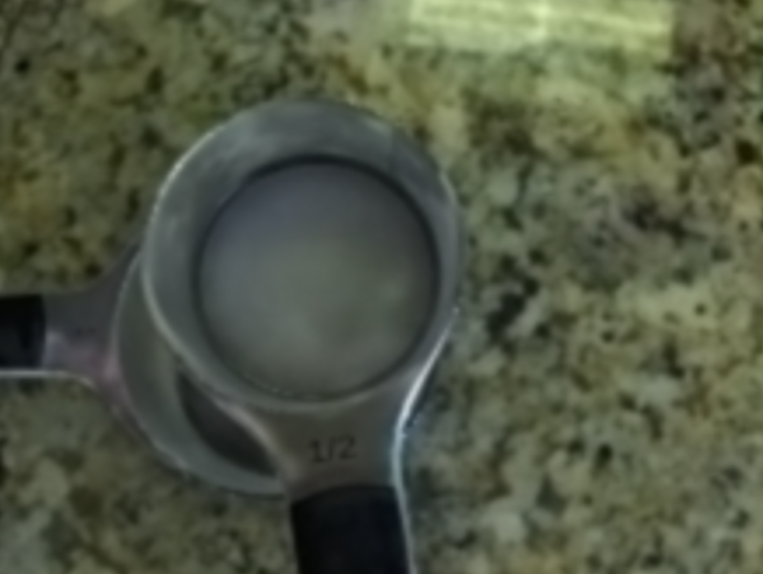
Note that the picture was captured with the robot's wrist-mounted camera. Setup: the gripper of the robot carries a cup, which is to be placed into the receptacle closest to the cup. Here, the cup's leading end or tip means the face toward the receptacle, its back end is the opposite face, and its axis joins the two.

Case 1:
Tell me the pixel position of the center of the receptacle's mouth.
(271, 329)
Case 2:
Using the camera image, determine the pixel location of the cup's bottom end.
(315, 277)
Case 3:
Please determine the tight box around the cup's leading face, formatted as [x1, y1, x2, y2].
[191, 156, 441, 403]
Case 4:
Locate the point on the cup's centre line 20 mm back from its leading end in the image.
(307, 263)
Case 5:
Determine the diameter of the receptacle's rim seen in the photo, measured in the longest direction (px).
326
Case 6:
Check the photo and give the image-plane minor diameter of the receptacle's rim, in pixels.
314
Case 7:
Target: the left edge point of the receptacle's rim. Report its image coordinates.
(114, 332)
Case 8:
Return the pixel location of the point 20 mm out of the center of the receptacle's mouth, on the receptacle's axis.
(257, 315)
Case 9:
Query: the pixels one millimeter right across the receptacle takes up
3.9
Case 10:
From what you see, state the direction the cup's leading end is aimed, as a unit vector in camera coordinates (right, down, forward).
[0.04, 0.02, 1.00]
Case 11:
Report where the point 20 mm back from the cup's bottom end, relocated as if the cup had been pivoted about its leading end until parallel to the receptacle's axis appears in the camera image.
(304, 258)
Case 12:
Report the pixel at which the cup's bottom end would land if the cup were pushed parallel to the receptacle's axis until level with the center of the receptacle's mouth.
(316, 279)
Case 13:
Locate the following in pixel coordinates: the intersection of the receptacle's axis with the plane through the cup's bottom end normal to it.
(269, 327)
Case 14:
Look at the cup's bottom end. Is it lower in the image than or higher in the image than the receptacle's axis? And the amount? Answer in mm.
13 mm higher
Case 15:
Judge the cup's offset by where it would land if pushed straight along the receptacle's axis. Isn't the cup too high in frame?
Yes
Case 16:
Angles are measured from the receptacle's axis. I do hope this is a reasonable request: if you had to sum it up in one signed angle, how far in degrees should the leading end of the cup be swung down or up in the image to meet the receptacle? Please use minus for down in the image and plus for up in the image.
-3°
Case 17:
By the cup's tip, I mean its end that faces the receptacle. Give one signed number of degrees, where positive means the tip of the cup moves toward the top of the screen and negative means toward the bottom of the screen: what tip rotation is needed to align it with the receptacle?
-3
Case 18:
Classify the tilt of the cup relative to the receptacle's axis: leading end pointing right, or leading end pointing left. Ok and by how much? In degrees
2 degrees left
